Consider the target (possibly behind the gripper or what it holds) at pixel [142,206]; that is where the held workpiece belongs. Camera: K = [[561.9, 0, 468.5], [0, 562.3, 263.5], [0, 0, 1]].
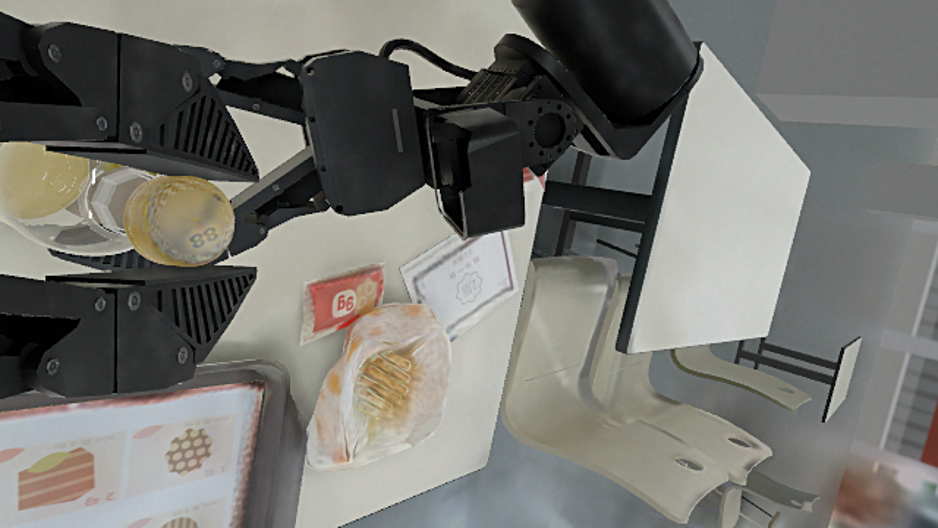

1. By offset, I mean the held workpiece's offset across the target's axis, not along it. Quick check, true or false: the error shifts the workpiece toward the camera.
False
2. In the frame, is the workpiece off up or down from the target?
down
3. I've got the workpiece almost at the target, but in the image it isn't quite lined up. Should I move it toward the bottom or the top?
top
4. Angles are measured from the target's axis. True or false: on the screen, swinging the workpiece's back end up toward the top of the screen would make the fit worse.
True
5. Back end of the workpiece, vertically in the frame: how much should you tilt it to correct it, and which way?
7.3°, down
